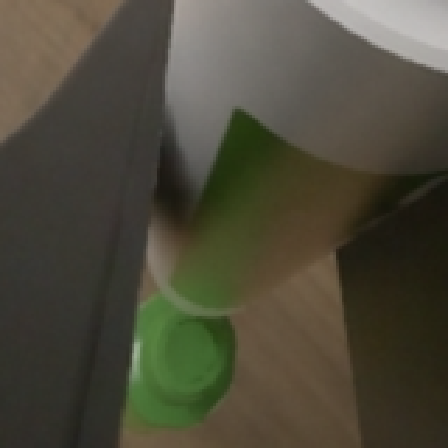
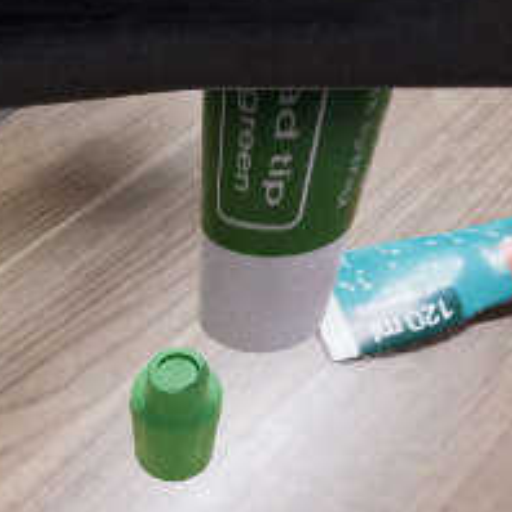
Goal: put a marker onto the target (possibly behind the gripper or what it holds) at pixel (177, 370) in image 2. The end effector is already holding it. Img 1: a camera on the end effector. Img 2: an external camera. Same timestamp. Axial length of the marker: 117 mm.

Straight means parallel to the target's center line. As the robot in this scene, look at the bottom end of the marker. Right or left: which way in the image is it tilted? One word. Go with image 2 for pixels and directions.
right
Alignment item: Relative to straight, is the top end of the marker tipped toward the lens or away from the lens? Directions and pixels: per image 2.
The top end is tipped 8.3° away from the lens.
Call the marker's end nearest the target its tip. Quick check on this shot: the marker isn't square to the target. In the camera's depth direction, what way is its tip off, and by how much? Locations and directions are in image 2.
Toward the camera, 8.3°
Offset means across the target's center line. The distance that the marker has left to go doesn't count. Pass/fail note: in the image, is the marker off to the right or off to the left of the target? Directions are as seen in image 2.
Off to the right
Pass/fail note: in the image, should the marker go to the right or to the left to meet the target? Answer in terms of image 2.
To the left
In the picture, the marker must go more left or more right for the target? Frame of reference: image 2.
More left
